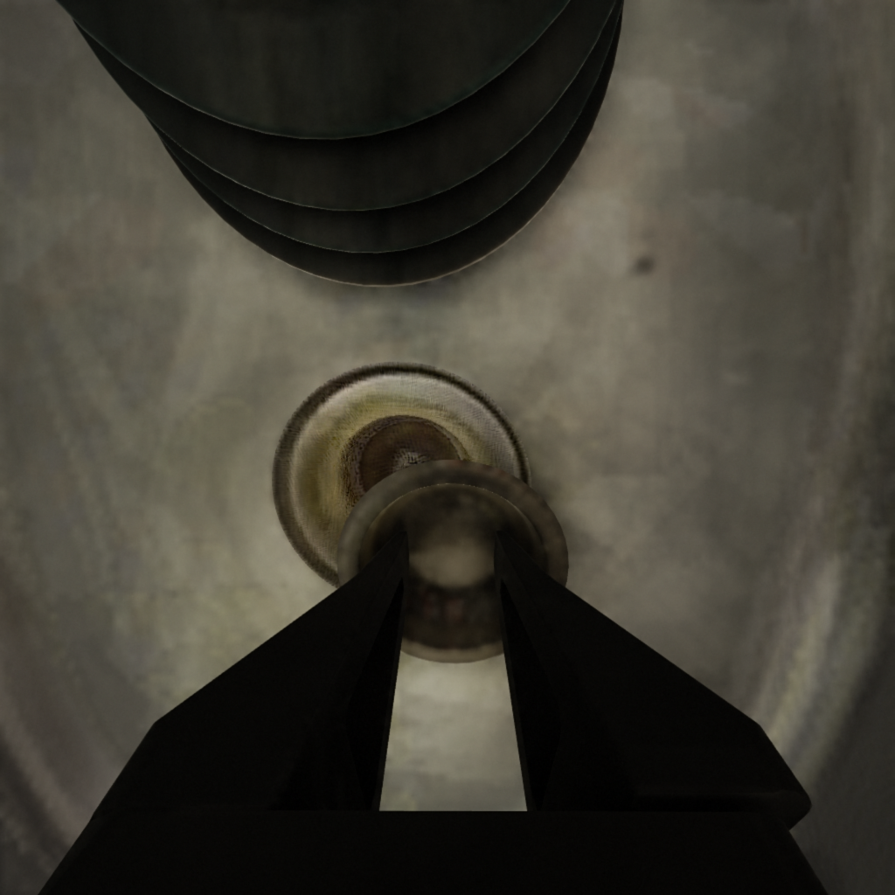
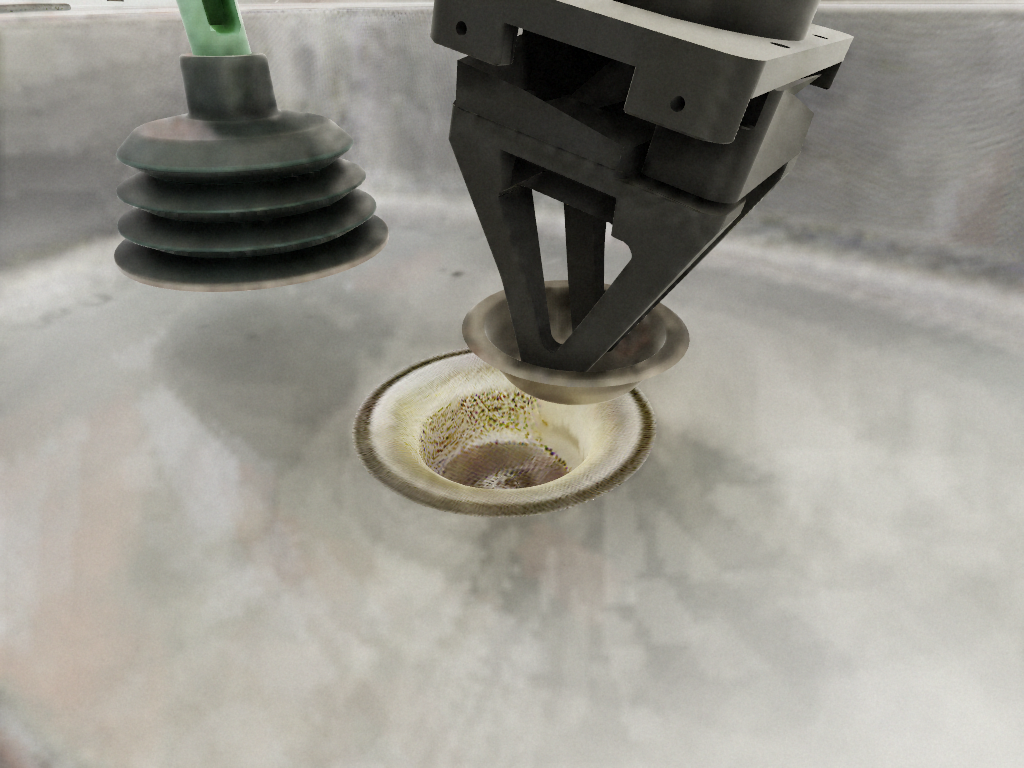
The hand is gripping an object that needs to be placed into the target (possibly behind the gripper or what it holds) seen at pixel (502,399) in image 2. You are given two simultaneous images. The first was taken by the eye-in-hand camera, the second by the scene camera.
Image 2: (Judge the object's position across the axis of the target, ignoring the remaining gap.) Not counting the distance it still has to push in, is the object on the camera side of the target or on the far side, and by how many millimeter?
On the far side, 11.6 mm.
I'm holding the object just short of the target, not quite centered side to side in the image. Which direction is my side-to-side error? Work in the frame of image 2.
Rightward.
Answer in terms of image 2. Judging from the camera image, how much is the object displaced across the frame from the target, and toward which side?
21.8 mm toward the right
